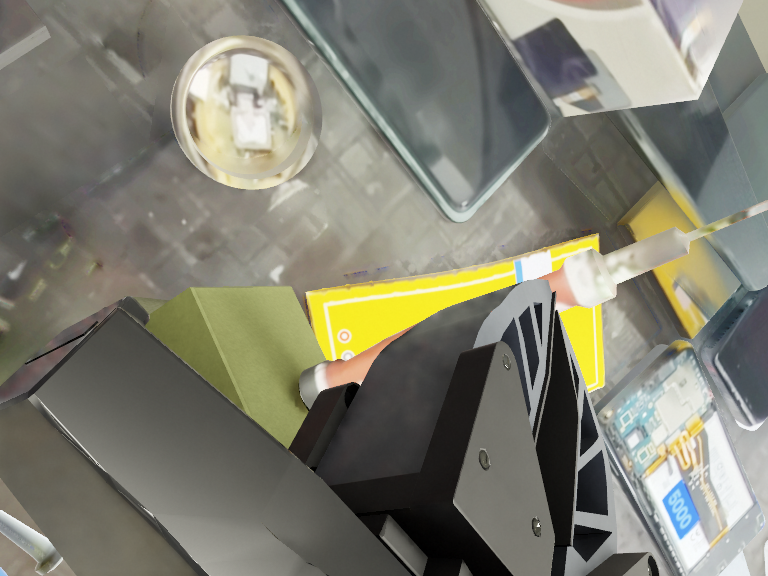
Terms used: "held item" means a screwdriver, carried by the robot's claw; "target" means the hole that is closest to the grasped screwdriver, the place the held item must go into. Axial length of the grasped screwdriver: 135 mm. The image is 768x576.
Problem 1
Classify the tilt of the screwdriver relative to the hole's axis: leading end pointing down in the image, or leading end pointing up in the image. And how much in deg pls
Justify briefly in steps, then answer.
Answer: Leading end at (308, 394)
50 mm back along its center line: (445, 338)
If it were straight, that would be at (442, 320)
The difference has a component of 17.1 px down in the image
At about 3.54 px/mm, that's 17.1 / 3.54 = 4.8 mm
Its back end leans asin(4.8 / 50) = 6° that way, so its leading end points up in the image
So: Up, 6°
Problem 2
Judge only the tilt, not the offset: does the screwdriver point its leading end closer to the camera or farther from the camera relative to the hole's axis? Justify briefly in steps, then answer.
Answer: Leading end at (308, 394)
50 mm back along its center line: (445, 338)
If it were straight, that would be at (442, 320)
The difference has a component of 4.0 px closer to the camera
At about 1.01 px/mm, that's 4.0 / 1.01 = 4.0 mm
Its back end leans asin(4.0 / 50) = 5° that way, so its leading end points farther from the camera
So: Farther
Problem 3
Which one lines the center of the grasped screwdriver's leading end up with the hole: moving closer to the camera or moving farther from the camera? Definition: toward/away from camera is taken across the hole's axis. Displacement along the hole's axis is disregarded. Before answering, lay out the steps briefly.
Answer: Leading end at (308, 394), hole at (314, 397)
Gap along the axis ≈ 2.1 mm
Pushed straight in, it lands at (303, 397)
Its miss has a component of 10.1 px closer to the camera
Scale that way ≈ 1.62 px/mm
Offset = 10.1 / 1.62 = 6.2 mm
So: Farther
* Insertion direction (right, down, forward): [-0.81, 0.48, 0.33]
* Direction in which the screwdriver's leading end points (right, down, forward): [-0.82, 0.39, 0.42]
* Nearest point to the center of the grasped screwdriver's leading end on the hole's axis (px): (319, 394)
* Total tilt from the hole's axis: 7°
